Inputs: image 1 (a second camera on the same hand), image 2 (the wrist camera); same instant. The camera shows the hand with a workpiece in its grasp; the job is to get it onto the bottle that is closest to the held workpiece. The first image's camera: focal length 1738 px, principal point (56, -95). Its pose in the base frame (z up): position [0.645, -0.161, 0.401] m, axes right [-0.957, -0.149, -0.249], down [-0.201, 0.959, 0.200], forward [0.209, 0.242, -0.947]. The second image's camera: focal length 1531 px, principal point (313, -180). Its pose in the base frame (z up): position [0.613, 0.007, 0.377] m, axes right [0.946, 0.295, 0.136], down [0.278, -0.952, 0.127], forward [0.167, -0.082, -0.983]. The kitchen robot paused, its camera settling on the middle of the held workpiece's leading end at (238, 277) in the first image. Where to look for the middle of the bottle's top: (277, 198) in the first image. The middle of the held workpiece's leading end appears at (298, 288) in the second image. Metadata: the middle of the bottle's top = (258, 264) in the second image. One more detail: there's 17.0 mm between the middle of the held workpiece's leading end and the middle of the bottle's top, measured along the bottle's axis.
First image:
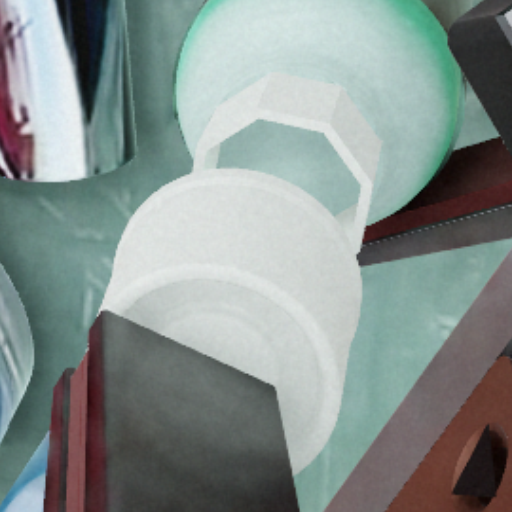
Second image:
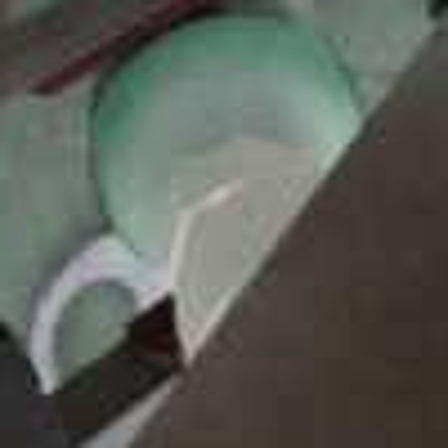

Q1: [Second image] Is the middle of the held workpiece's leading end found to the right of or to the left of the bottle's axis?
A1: Right
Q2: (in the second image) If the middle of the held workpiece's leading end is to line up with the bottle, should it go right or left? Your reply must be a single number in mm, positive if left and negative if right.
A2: 4
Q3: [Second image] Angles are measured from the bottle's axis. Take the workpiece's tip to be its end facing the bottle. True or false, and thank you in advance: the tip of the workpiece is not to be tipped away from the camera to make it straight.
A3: True
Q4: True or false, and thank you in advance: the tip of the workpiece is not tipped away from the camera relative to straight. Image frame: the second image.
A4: False
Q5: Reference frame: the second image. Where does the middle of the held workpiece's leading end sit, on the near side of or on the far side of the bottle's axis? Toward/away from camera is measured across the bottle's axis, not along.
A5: Near side
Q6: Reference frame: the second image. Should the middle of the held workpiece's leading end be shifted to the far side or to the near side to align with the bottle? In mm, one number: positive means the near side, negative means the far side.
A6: -3
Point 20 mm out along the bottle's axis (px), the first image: (256, 255)
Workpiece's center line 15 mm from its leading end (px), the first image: (223, 335)
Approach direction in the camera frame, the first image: [0.25, -0.20, 0.95]
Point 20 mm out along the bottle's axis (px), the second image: (274, 330)
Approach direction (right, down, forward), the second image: [-0.14, -0.13, 0.98]
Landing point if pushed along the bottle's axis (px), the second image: (282, 235)
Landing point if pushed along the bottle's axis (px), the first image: (257, 227)
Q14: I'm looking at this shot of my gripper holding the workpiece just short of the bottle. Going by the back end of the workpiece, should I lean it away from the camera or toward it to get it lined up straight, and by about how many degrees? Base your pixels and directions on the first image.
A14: Toward the camera, 3°
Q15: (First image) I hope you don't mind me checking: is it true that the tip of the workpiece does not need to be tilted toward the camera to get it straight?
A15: Yes
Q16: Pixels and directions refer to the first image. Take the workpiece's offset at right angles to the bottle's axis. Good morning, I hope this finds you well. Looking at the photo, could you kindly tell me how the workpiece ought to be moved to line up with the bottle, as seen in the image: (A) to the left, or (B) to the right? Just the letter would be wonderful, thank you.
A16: B
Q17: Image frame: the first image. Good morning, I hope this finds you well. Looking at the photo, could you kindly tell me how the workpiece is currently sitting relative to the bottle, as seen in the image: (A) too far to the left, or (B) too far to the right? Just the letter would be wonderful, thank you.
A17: A
